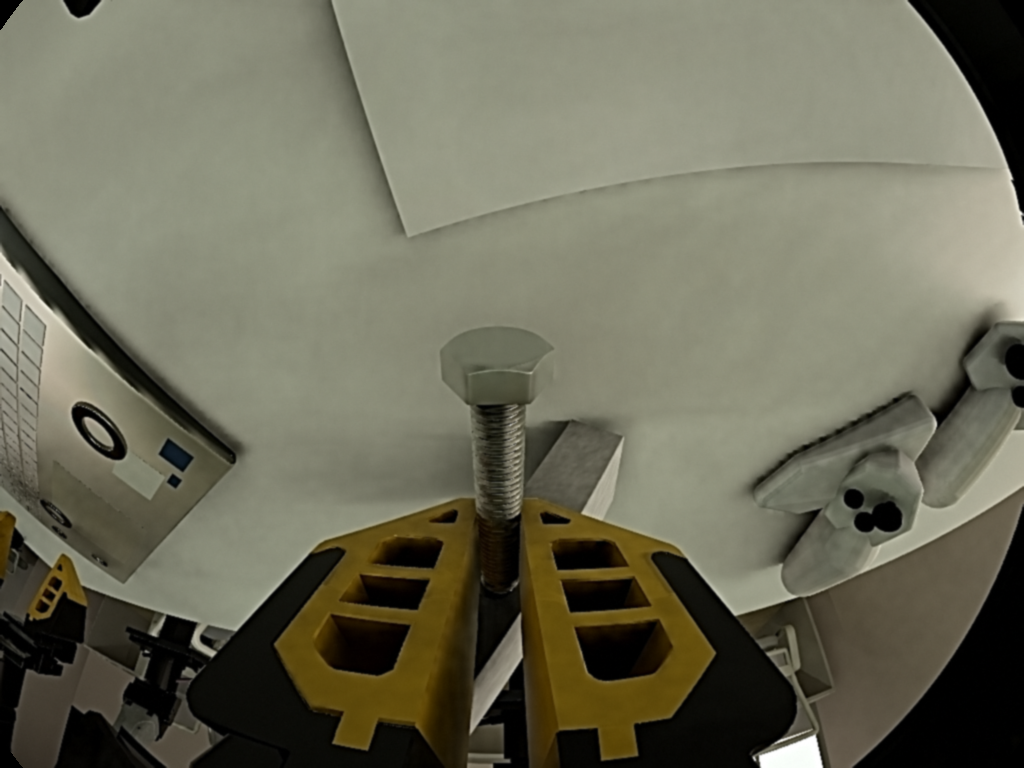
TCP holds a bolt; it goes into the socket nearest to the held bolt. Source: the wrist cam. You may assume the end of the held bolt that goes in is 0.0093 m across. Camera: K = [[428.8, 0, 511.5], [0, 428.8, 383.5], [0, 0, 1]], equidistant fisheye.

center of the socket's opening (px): (495, 581)
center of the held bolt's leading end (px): (500, 579)
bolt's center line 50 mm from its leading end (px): (498, 407)
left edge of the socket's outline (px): (475, 584)
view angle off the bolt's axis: 34.1 degrees
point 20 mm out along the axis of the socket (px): (487, 541)
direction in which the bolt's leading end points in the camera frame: [-0.01, 0.87, 0.50]
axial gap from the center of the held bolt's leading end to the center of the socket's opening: 4.6 mm
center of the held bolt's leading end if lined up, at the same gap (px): (494, 573)
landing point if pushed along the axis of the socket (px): (501, 587)
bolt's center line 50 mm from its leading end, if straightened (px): (476, 433)
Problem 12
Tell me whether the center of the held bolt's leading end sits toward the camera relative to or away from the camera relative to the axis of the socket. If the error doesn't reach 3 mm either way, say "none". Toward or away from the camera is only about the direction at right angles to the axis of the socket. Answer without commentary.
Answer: none
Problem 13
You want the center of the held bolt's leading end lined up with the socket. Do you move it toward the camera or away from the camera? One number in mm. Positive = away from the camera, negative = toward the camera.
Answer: +2.2
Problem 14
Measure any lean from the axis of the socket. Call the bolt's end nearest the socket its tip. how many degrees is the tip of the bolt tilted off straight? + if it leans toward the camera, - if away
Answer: +7.1°
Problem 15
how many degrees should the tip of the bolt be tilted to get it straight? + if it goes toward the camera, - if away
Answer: -7.1°
